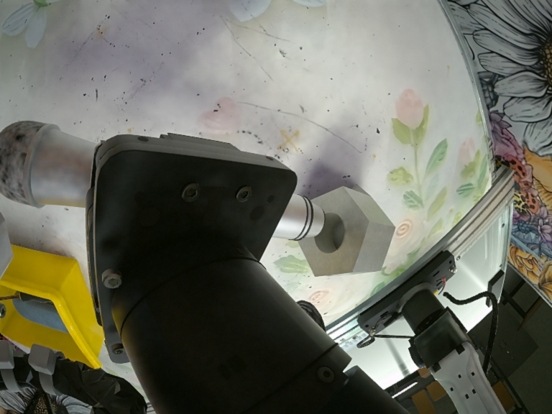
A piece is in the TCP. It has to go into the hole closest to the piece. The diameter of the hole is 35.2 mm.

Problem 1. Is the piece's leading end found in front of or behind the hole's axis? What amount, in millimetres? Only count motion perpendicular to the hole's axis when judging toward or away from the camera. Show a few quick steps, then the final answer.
Leading end at [315, 221], hole at [328, 232]
Gap along the axis ≈ 20.5 mm
Pushed straight in, it lands at [332, 224]
Its miss has a component of 2.4 px toward the viewer
Scale that way ≈ 0.87 px/mm
Offset = 2.4 / 0.87 = 2.8 mm
Answer: 2.8 mm in front

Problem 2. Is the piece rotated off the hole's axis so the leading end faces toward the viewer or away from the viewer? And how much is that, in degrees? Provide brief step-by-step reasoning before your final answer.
If it were straight, the piece would be seen about 46° from end-on
It's seen about 52° from end-on
Its tail end leans 52 - 46 = 6° away from the viewer, so its leading end points toward the viewer
Answer: 6° toward

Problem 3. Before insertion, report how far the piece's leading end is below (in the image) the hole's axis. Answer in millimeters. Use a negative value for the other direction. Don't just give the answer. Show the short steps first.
Leading end at [315, 221], hole at [328, 232]
Gap along the axis ≈ 20.5 mm
Pushed straight in, it lands at [332, 224]
Its miss has a component of 9.0 px toward the top of the picture
Scale that way ≈ 1.18 px/mm
Offset = 9.0 / 1.18 = 7.6 mm
Answer: -7.6

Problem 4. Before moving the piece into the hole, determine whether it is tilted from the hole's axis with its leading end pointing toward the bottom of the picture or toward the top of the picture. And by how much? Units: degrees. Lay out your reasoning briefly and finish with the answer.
Leading end at [315, 221]
50 mm back along its center line: [258, 210]
If it were straight, that would be at [262, 211]
The difference has a component of 1.0 px toward the top of the picture
At about 1.48 px/mm, that's 1.0 / 1.48 = 0.7 mm
Its tail end leans asin(0.7 / 50) = 1° that way, so its leading end points toward the bottom of the picture
Answer: 1° down
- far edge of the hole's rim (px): [314, 230]
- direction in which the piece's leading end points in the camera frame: [0.86, 0.18, 0.48]
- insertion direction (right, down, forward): [0.81, 0.16, 0.56]
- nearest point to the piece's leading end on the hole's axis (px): [311, 230]
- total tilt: 6°
